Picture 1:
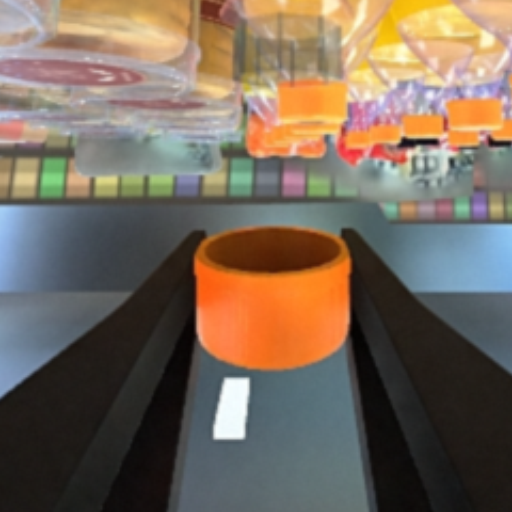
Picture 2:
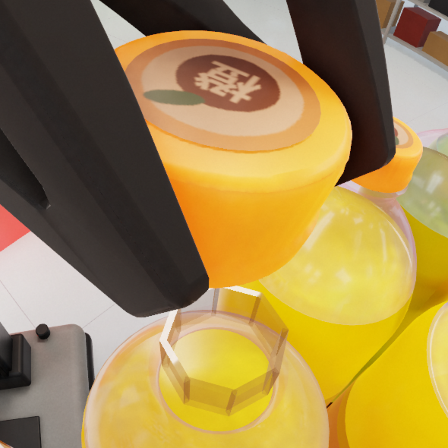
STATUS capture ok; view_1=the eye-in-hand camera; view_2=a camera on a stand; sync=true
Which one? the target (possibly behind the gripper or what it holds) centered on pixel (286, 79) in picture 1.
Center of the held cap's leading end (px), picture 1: (272, 247)
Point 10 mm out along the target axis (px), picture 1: (286, 122)
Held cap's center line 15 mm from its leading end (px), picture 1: (273, 325)
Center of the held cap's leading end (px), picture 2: (199, 185)
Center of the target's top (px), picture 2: (225, 334)
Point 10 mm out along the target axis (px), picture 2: (230, 308)
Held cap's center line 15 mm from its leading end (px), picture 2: (222, 95)
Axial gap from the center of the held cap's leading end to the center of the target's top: 35.8 mm
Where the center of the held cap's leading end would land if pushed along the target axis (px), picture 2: (191, 319)
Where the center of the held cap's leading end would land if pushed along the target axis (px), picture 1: (275, 73)
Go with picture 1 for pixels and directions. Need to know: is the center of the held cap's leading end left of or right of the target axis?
Left
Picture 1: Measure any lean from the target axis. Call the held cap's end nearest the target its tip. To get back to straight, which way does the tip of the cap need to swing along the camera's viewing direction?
Away from the camera
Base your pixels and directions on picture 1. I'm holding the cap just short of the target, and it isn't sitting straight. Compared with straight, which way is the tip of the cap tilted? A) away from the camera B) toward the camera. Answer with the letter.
B
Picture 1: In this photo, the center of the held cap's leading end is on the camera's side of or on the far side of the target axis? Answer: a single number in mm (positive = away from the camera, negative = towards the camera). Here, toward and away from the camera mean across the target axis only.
-7.2
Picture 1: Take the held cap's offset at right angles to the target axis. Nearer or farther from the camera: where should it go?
farther
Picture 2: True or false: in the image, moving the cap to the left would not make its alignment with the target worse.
False
